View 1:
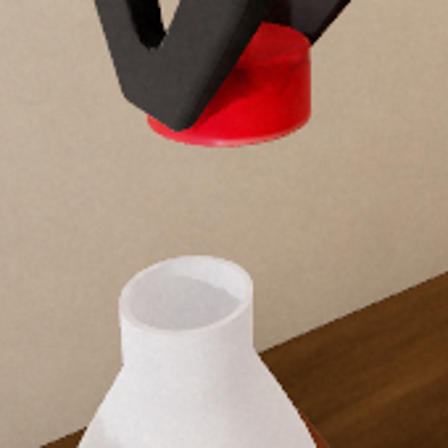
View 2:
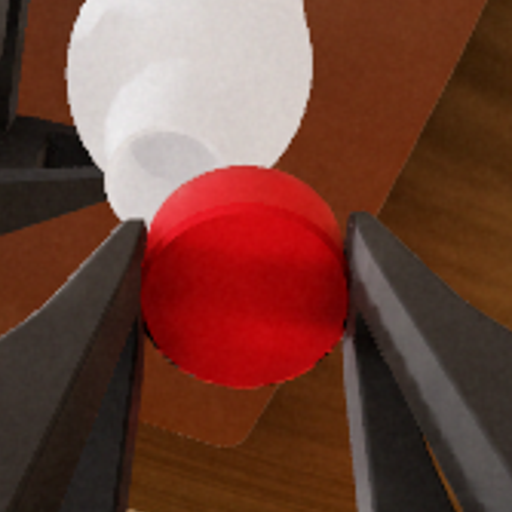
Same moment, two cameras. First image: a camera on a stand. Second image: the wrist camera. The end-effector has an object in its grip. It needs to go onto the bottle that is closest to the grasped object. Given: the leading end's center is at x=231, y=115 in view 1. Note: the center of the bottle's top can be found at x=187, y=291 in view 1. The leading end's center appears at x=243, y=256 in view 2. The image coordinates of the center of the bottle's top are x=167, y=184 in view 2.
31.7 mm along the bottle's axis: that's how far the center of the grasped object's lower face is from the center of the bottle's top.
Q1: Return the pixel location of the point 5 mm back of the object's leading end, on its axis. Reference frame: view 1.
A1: x=230, y=91
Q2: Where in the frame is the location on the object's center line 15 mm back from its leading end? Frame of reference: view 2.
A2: x=245, y=303
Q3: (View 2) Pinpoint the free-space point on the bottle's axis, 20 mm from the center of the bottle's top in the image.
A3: x=158, y=229
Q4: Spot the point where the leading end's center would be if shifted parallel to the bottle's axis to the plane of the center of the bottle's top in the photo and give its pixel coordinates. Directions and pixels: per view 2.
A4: x=241, y=180
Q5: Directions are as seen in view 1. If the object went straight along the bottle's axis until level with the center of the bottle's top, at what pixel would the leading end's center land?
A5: x=233, y=254
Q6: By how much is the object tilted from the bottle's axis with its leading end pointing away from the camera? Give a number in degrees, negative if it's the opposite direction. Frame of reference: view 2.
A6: 1.2
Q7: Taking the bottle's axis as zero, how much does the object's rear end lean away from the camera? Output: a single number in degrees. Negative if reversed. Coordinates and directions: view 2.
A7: -1.2
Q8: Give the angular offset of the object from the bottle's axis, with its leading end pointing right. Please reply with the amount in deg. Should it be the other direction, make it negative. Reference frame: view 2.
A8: 0.1
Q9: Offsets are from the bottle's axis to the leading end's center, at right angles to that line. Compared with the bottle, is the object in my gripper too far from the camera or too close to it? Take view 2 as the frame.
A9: It's too close to the camera.
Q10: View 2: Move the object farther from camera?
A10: Yes
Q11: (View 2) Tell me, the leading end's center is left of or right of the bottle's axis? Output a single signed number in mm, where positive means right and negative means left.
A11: 14
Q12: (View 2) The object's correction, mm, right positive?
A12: -14 mm
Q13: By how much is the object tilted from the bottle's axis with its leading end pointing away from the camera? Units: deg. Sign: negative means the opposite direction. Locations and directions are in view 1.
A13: -0.8
